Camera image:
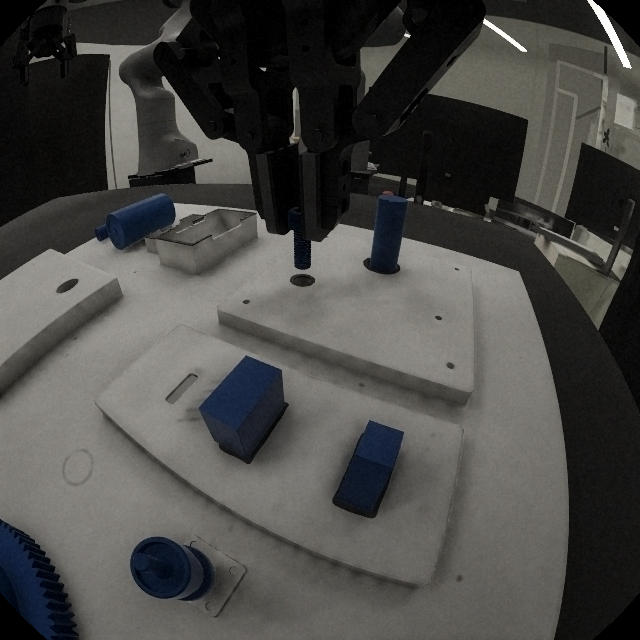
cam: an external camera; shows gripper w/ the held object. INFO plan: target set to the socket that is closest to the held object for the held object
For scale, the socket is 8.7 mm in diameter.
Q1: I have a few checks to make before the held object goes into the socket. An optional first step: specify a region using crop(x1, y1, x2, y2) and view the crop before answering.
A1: crop(250, 210, 350, 310)
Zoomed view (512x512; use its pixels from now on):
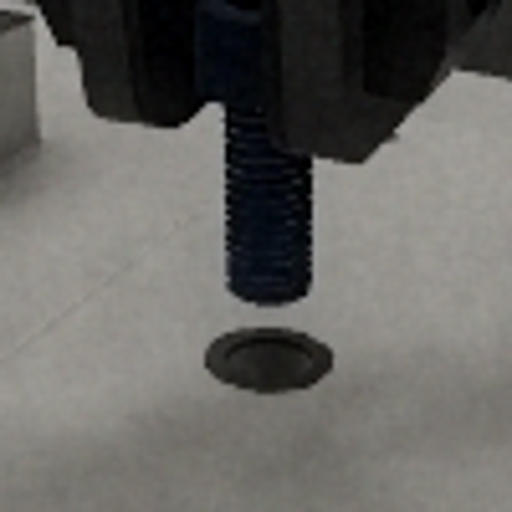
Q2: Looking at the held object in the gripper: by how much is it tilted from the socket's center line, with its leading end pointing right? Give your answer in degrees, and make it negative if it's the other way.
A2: 1
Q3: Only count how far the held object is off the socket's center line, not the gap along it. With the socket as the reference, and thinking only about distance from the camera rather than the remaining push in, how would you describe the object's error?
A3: Closer to the camera than the target
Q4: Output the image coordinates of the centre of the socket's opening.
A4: [268, 358]
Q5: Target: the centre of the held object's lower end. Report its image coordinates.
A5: [269, 288]
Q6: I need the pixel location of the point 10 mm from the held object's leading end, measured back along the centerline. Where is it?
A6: [268, 190]
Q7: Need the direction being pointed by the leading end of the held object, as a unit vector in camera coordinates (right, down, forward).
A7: [-0.02, 0.78, 0.62]
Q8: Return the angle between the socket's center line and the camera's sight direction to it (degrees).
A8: 60
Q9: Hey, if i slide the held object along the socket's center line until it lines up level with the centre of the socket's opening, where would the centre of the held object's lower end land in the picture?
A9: [268, 378]
